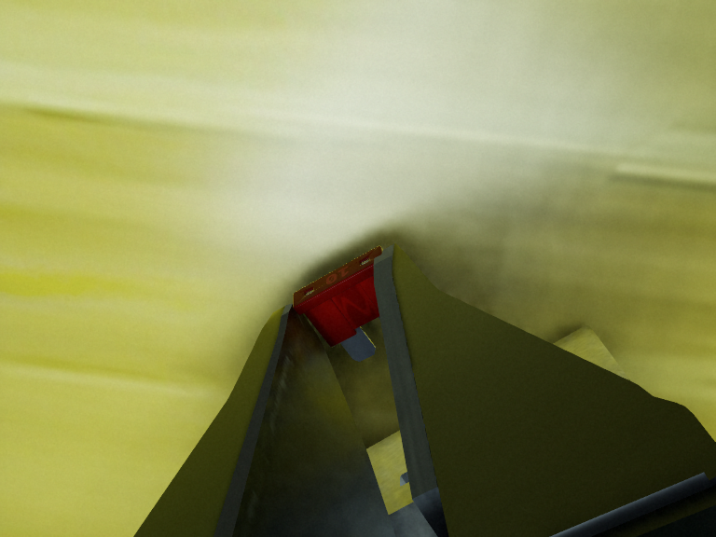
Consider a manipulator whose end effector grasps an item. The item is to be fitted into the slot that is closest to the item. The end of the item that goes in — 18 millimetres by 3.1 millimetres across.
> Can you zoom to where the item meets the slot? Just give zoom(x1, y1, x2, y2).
zoom(280, 167, 650, 537)
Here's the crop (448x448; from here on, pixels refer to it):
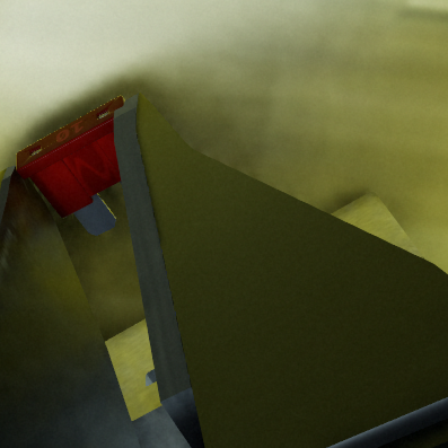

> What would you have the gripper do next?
Swing the item's rear end 18° farther from the camera, pivoting on its leading end. Move the item 4 mm left and 5 mm closer to the camera. Then slide it straight in.
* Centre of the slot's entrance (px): (194,353)
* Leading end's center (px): (130,217)
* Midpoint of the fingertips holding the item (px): (110,197)
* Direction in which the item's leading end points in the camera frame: [0.51, 0.72, 0.47]
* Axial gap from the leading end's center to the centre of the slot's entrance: 23 mm
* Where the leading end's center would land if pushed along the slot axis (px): (206,327)
